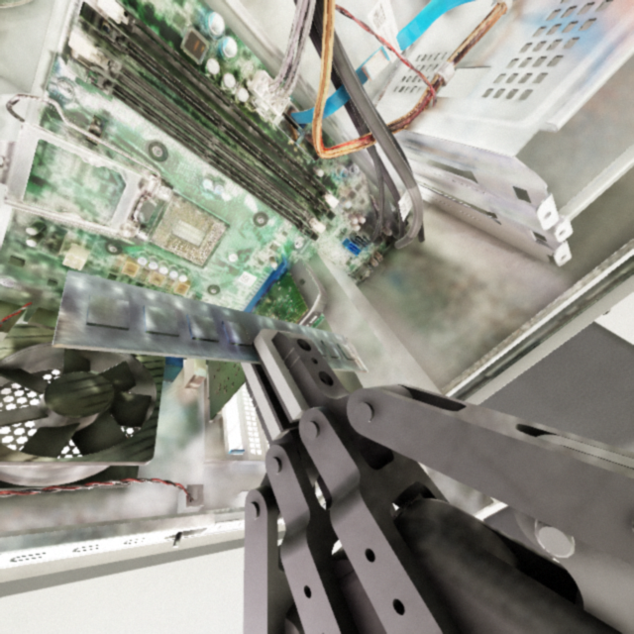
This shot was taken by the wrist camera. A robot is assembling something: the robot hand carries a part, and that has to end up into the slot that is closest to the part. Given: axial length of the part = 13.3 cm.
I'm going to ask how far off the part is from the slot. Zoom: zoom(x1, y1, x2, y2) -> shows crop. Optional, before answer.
zoom(180, 180, 430, 430)
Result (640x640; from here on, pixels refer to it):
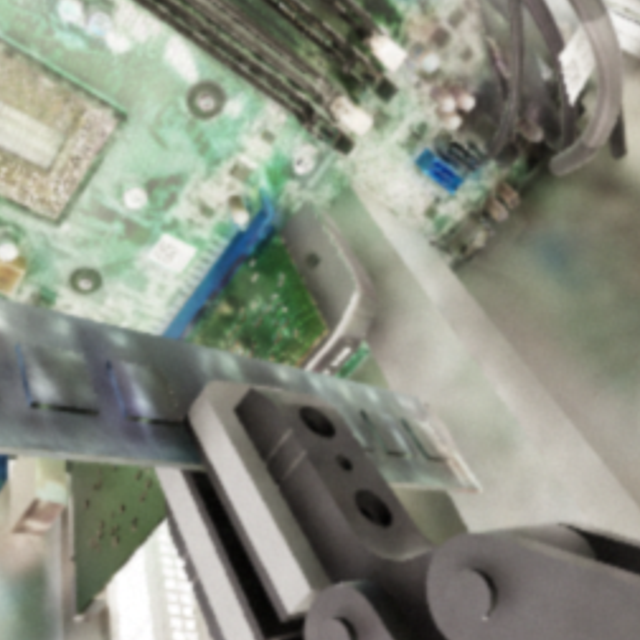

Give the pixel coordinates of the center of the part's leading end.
(446, 442)

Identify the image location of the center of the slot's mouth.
(445, 443)

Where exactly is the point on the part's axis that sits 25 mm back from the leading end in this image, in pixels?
(378, 431)

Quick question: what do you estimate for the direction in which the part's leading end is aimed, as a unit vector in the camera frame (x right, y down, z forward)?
[0.68, 0.19, 0.71]

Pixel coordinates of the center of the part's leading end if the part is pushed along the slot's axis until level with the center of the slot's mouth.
(459, 447)

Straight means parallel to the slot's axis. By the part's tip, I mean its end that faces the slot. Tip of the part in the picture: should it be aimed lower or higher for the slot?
lower

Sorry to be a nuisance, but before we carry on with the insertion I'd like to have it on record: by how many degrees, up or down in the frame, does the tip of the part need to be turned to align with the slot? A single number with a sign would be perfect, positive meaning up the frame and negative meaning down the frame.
-8°

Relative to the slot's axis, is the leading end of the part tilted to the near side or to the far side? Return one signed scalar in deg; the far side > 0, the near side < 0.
7

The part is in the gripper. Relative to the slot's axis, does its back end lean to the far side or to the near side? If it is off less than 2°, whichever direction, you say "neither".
near side

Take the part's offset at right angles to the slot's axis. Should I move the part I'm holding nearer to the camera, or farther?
I should move it farther.

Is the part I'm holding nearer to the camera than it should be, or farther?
It's nearer than it should be.
